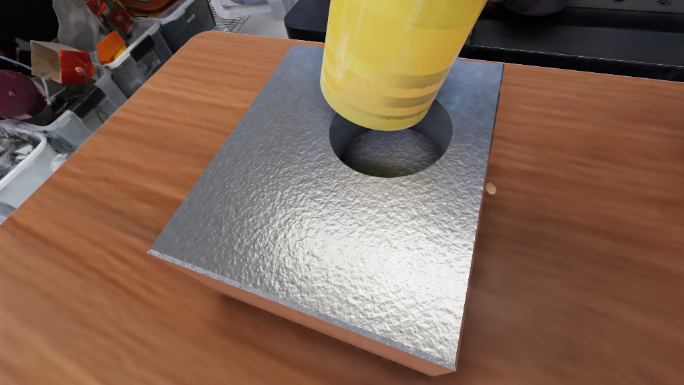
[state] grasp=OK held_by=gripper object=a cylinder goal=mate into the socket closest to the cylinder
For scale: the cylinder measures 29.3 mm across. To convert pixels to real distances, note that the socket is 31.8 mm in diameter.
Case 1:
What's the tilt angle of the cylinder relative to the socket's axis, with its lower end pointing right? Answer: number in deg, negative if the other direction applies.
-18

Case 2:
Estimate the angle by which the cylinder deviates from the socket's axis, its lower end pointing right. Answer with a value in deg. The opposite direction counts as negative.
-18

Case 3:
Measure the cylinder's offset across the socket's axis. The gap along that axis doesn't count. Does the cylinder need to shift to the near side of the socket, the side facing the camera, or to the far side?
near

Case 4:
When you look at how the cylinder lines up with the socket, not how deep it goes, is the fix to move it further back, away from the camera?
No
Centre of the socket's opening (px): (388, 127)
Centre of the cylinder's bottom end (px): (375, 90)
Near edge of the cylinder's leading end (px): (376, 131)
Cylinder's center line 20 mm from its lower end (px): (400, 13)
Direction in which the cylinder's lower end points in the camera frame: [-0.17, 0.52, 0.83]
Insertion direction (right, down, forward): [0.14, 0.53, 0.84]
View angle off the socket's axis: 44°
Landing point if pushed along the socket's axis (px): (376, 105)
